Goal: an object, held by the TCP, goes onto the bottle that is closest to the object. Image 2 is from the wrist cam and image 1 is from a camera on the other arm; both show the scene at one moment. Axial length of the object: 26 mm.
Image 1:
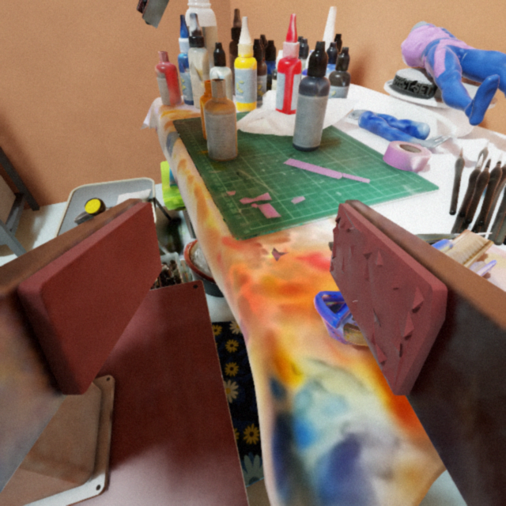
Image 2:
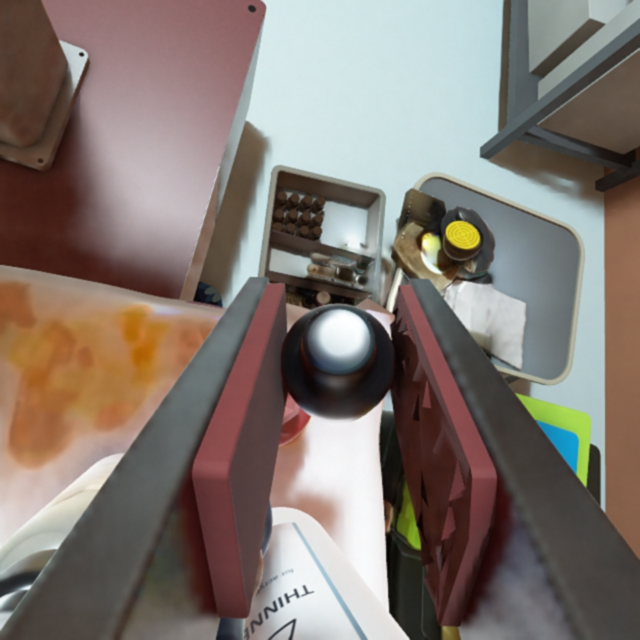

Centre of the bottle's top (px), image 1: [162, 51]
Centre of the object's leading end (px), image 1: [151, 21]
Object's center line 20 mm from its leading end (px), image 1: [147, 5]
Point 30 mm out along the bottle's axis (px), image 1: [158, 27]
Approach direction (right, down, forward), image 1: [-0.01, 0.72, 0.69]
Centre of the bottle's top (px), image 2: [276, 398]
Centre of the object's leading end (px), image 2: [336, 372]
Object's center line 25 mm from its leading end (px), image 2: [338, 344]
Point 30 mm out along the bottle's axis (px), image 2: [301, 407]
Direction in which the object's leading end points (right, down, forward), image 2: [0.03, 0.27, 0.96]
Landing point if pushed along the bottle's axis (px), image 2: [295, 372]
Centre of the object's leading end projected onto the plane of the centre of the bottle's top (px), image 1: [157, 51]
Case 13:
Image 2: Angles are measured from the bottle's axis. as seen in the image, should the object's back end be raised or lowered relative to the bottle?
it should be lowered.
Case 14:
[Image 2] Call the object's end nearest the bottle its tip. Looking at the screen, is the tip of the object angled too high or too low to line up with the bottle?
Too low
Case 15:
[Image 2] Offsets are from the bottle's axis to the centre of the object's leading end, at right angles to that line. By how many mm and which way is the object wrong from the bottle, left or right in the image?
5.4 mm right
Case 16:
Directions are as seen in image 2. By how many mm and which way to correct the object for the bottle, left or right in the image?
5.4 mm left
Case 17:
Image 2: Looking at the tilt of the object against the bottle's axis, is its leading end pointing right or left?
Right
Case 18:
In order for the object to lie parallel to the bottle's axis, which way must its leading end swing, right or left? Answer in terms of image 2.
Left
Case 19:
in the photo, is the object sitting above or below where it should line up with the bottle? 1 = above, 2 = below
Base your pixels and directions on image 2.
1
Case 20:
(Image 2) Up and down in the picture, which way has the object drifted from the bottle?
Up
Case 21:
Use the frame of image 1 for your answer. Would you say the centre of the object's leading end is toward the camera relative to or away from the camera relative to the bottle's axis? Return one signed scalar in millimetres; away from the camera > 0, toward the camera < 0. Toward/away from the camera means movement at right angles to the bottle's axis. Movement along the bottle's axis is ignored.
3.6
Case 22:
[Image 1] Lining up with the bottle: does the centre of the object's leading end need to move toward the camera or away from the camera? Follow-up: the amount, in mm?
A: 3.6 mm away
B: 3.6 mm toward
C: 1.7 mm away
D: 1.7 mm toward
B
